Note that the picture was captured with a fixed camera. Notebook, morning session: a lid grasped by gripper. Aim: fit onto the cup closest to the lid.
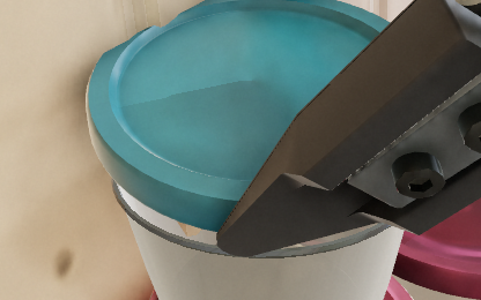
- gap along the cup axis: 16.0 mm
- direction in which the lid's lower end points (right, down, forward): [0.14, 0.75, 0.64]
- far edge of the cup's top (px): (252, 97)
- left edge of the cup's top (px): (113, 161)
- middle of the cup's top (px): (256, 156)
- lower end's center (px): (251, 101)
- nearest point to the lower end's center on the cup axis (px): (253, 100)
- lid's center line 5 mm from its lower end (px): (252, 85)
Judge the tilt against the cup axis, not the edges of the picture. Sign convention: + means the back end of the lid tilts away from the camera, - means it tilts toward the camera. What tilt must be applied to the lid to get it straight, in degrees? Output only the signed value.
+16
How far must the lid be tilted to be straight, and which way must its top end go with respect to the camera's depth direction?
16 degrees, top end away from the camera
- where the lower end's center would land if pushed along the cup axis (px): (254, 157)
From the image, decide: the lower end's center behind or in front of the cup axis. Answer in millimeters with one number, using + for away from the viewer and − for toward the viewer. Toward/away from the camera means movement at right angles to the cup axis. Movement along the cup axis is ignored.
-0.5
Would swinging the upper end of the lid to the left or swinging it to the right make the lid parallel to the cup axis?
left
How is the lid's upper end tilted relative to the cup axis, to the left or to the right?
right
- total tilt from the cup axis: 16°
